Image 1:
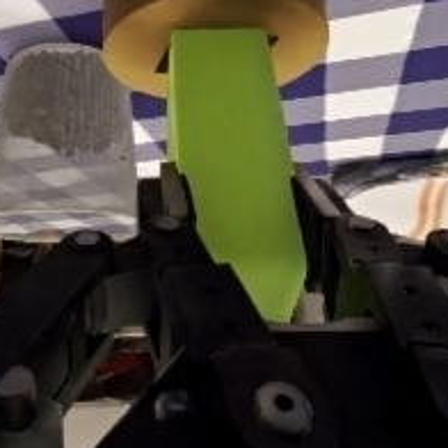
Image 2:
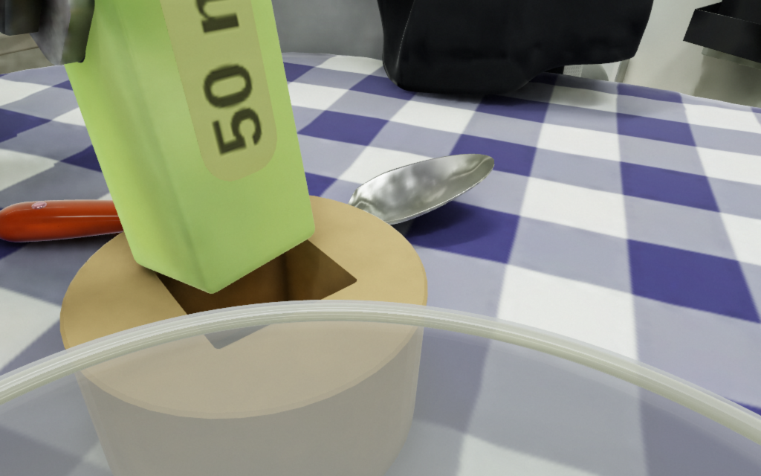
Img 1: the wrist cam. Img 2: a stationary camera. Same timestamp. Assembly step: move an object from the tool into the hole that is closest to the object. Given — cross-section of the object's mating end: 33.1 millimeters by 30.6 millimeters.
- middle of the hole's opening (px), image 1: (213, 55)
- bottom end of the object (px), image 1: (213, 54)
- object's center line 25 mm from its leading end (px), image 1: (219, 111)
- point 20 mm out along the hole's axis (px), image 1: (217, 104)
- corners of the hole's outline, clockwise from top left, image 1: (177, 26), (280, 36), (242, 80), (153, 72)
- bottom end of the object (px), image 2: (229, 253)
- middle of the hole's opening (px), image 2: (254, 273)
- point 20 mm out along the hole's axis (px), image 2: (247, 200)
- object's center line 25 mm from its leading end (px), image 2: (202, 154)
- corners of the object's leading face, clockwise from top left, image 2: (138, 268), (240, 218), (316, 239), (213, 300)
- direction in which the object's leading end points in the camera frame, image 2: [0.11, 0.89, 0.44]
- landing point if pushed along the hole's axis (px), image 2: (230, 264)
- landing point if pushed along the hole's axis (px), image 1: (212, 46)
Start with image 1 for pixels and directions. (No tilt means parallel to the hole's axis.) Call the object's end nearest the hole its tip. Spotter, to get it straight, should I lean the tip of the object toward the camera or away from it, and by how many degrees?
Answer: Toward the camera, 11°
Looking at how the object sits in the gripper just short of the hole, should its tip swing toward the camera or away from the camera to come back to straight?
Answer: Its tip should swing 11° toward the camera.
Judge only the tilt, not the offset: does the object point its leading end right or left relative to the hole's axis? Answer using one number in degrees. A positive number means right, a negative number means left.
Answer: -2
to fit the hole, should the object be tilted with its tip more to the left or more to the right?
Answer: right
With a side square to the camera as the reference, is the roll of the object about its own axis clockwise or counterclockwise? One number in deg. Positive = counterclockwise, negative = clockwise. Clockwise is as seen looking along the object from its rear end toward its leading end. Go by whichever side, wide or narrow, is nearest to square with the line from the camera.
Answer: -12
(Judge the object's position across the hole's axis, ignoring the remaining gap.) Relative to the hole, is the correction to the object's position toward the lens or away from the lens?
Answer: Away from the lens
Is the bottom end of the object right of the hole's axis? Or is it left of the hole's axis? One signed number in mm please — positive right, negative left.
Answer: -0.1
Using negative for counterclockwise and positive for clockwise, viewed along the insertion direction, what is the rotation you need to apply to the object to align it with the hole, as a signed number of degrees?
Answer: +11°
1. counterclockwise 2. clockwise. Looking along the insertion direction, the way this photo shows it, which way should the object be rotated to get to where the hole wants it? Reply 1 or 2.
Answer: 2
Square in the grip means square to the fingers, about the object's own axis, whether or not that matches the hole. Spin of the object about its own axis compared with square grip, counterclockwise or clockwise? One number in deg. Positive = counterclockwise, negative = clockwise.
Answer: 1
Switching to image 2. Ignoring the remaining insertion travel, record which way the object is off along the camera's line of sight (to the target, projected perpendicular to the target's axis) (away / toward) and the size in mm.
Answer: Away, 4.9 mm
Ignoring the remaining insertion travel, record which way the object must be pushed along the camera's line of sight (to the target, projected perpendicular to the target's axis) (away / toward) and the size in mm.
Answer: Toward, 4.9 mm
